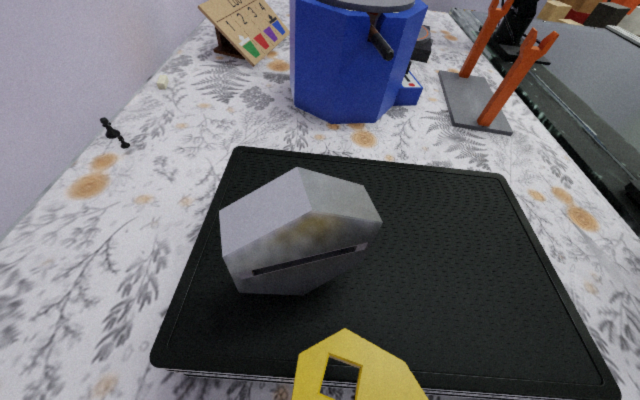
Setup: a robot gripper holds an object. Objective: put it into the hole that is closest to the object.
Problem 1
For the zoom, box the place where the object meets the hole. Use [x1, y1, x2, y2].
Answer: [160, 180, 380, 400]
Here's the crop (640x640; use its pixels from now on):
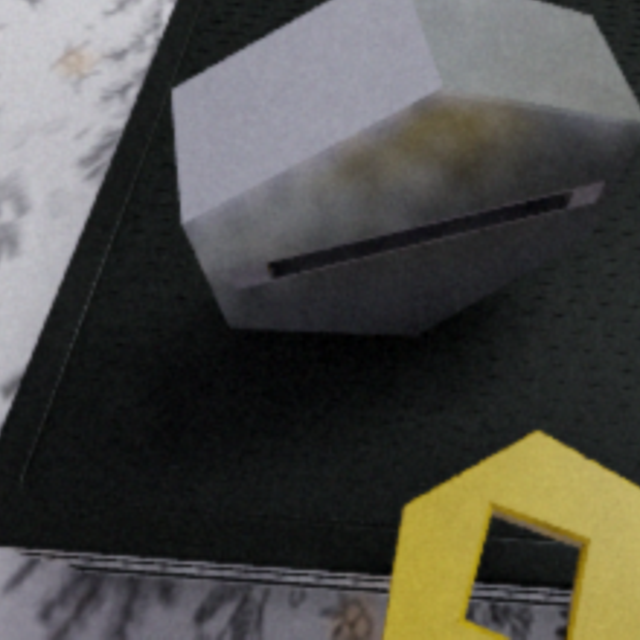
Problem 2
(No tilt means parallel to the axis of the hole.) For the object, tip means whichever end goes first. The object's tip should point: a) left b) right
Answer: b
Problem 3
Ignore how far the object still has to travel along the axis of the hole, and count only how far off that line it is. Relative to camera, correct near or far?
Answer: Near
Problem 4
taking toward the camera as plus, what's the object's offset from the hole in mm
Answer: -18.6 mm
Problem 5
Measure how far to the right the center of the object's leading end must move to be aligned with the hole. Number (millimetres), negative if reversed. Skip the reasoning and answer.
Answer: 3.7
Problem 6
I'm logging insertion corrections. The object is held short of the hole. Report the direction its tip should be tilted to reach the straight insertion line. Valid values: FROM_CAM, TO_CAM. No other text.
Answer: TO_CAM
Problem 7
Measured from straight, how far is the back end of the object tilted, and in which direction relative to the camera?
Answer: 3°, toward the camera
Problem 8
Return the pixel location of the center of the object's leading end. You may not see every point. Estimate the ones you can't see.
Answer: (472, 470)
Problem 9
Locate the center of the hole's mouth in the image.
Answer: (427, 233)
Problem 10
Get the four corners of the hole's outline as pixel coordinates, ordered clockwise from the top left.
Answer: (266, 263), (574, 190), (567, 207), (270, 279)
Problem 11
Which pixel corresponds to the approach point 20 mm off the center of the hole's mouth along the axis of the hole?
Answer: (458, 341)
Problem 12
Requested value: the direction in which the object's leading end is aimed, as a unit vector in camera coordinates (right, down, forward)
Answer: [-0.46, -0.67, 0.58]
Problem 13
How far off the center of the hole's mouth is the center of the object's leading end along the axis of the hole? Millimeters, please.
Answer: 36.5 mm
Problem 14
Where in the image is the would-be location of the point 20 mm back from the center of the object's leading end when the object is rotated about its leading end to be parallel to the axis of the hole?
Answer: (509, 607)
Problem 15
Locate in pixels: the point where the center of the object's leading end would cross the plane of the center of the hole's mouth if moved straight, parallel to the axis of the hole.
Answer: (419, 275)
